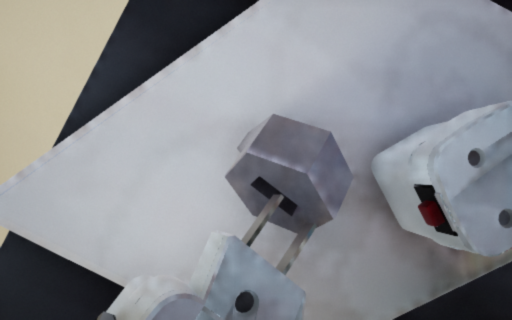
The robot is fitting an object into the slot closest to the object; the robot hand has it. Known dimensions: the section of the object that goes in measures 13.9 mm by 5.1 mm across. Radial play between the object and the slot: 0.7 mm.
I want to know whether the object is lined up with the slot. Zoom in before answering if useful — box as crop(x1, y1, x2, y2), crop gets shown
crop(170, 90, 400, 320)
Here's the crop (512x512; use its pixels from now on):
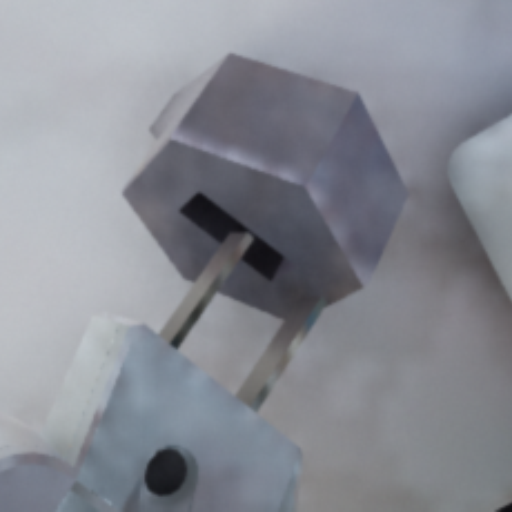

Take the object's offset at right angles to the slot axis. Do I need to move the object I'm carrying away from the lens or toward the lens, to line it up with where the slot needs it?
I need to move it away from the lens.

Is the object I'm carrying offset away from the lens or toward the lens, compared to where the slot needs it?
It's offset toward the lens.

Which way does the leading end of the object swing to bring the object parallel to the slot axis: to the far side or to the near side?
Far side

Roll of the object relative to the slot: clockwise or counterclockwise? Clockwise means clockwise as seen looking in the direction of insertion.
Clockwise

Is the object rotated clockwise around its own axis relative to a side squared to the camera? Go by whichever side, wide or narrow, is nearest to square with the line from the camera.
Yes

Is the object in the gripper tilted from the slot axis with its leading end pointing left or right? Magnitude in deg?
Right, 5 deg

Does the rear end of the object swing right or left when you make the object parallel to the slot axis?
Right

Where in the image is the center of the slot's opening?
[236, 238]

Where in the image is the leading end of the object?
[279, 266]

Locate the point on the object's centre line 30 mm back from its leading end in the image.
[134, 481]

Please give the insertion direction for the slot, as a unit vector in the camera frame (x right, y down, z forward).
[0.46, -0.68, 0.57]

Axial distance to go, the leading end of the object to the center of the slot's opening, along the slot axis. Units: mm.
1.5 mm

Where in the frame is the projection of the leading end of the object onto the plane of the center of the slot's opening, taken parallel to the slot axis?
[283, 257]

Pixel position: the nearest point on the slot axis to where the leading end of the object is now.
[231, 246]
